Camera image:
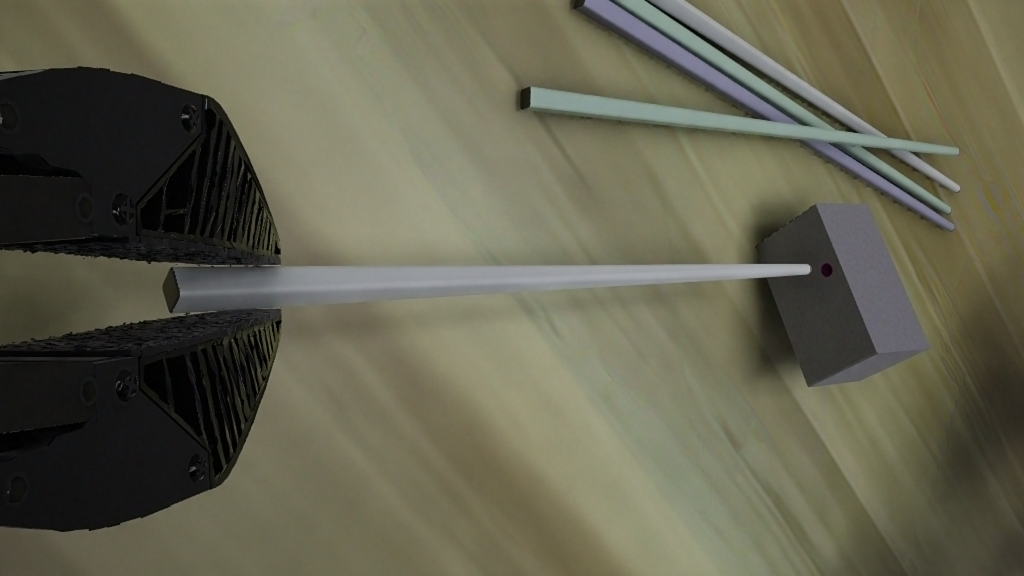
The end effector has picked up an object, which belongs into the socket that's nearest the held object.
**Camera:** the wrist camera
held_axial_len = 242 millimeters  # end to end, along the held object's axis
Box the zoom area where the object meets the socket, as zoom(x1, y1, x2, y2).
zoom(730, 190, 890, 350)
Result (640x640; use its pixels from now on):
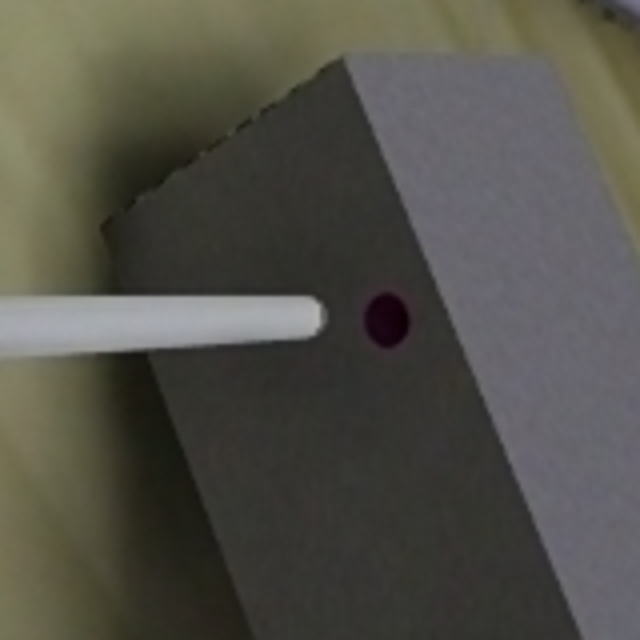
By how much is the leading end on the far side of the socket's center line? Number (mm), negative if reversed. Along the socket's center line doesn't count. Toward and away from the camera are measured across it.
-5
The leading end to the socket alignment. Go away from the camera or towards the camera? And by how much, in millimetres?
Away, 5 mm
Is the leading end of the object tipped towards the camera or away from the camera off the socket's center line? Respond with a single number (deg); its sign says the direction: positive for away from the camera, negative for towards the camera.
11
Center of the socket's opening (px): (387, 320)
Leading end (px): (309, 317)
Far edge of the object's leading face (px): (290, 317)
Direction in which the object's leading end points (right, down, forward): [0.76, -0.03, 0.65]
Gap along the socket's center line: 17 mm
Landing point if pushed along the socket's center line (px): (431, 313)
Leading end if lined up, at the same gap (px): (265, 324)
